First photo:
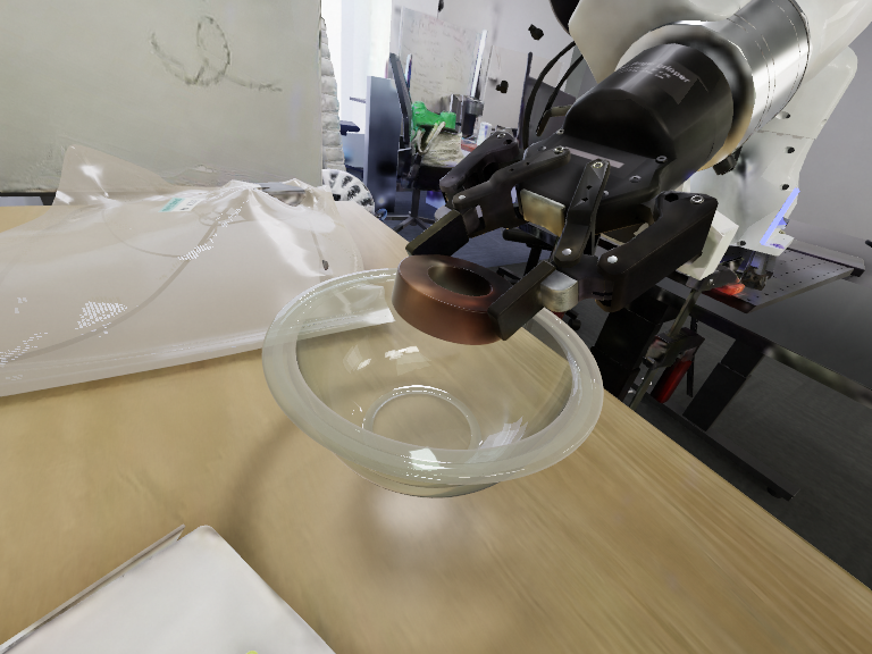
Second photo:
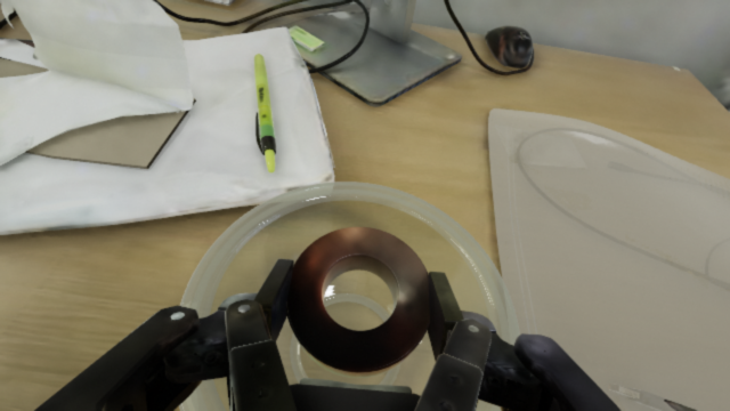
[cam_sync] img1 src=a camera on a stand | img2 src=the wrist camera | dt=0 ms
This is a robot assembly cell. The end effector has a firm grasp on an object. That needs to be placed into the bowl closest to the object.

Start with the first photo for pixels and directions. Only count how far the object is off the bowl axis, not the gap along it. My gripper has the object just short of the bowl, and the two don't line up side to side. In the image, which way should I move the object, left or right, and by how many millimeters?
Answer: Left, 4.1 mm
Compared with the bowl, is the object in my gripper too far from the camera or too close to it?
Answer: It's too far from the camera.
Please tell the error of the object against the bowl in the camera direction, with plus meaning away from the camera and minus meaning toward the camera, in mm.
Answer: +5.0 mm
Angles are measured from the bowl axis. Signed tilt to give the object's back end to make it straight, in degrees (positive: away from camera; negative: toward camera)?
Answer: -3°
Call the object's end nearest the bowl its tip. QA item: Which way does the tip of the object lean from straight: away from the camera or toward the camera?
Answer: The tip leans 3° toward the camera.
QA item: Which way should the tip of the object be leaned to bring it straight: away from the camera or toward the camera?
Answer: The tip should be leaned 3° away from the camera.
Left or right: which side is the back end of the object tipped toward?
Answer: Right
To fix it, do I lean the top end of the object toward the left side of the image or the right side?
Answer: Left side
